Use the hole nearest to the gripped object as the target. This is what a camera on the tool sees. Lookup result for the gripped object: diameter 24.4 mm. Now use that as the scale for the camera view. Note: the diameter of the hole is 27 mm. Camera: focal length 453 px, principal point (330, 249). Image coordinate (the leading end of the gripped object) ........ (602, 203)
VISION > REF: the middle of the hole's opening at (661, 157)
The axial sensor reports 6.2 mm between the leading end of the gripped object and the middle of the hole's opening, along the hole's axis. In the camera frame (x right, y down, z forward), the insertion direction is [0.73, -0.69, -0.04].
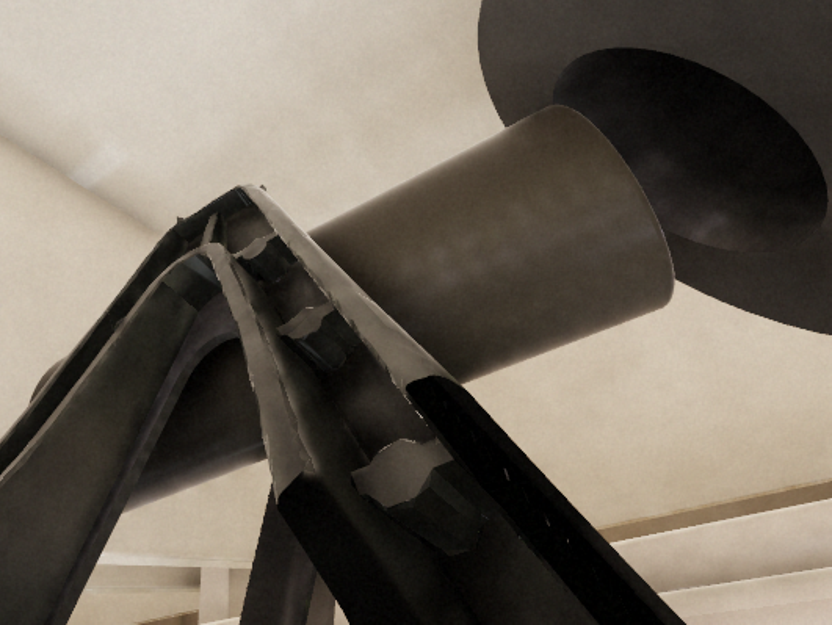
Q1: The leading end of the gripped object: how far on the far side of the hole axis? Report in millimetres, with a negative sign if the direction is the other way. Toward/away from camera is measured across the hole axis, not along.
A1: 2.8

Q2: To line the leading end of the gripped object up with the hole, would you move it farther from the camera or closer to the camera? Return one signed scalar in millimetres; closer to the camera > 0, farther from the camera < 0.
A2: 2.8

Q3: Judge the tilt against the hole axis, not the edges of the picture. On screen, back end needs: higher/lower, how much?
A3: Lower, 19.6°

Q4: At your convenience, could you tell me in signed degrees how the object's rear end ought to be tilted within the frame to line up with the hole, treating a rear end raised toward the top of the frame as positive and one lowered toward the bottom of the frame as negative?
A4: -19.6°

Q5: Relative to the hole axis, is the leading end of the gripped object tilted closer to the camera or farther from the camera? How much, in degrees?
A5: Closer, 6.9°

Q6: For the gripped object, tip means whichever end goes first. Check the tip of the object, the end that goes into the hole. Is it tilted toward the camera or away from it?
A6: Toward the camera
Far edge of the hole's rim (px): (615, 198)
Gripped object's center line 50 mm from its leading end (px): (232, 370)
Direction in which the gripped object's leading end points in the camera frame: [0.87, -0.43, -0.25]
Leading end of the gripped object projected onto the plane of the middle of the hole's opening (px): (645, 164)
